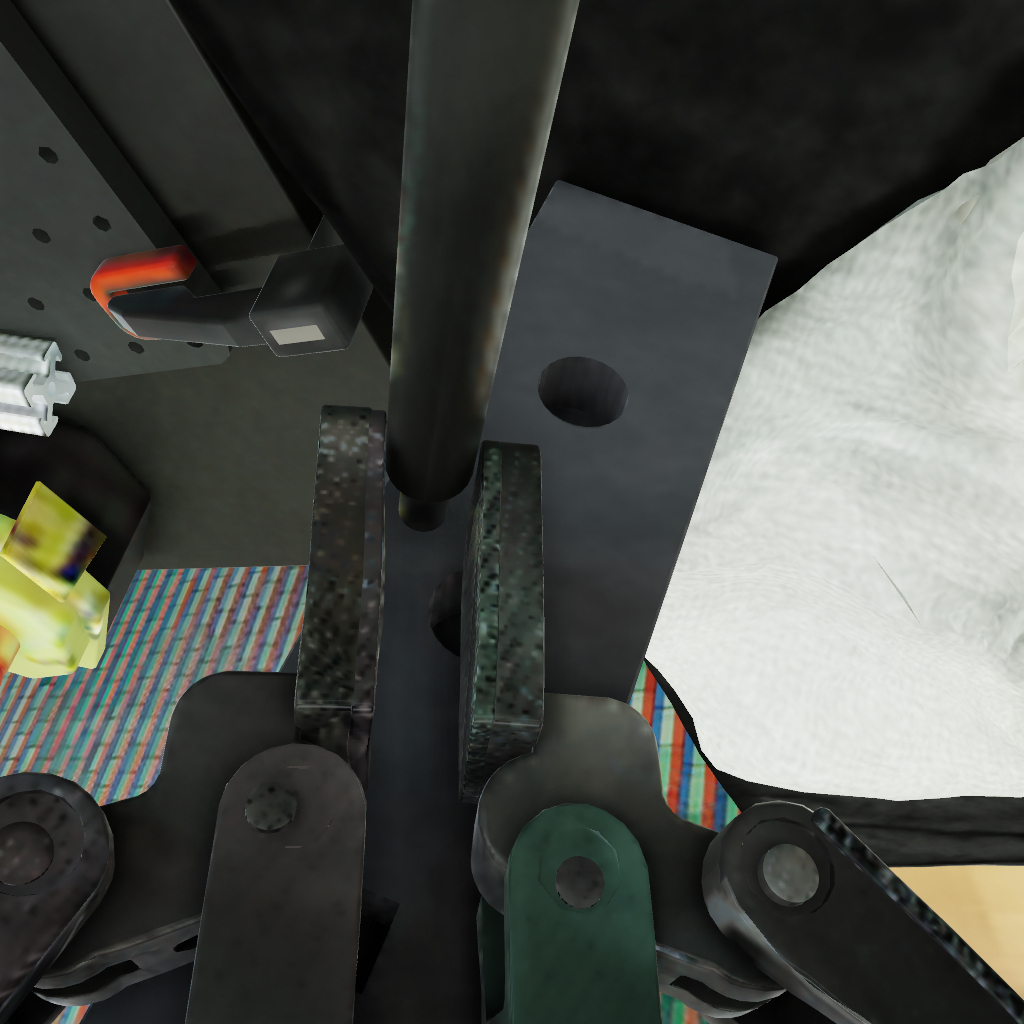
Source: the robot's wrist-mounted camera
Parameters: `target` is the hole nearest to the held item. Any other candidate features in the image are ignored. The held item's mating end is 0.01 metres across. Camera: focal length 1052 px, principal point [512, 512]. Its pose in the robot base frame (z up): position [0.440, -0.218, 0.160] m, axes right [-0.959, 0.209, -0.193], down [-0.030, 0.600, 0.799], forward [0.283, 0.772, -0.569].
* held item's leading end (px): [422, 509]
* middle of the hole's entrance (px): [482, 613]
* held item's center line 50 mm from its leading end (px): [460, 252]
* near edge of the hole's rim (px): [475, 662]
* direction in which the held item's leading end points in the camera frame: [-0.14, 0.42, 0.90]
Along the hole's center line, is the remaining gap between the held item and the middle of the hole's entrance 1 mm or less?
no
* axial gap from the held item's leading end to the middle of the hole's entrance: 14 mm
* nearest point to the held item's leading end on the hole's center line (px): [494, 558]
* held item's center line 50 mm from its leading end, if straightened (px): [457, 184]
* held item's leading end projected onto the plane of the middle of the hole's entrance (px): [416, 567]
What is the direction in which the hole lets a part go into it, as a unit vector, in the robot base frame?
[0.34, 0.94, 0.00]
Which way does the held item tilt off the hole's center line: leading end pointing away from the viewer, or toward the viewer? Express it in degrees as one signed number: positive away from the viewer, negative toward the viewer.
9
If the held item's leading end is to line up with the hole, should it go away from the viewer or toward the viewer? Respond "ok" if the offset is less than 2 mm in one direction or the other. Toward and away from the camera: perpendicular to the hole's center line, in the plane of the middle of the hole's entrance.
toward
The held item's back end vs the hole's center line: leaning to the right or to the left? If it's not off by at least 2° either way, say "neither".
neither
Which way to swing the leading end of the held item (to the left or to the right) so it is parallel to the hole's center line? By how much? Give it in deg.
right, 1°
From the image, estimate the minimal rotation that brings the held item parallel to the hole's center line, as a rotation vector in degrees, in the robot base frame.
[8, -3, 2]
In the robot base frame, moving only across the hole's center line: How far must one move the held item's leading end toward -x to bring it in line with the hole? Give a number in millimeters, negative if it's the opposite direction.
10
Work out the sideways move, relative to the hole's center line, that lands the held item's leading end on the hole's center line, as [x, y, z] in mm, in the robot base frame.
[-9.5, 3.4, 4.5]
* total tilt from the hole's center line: 9°
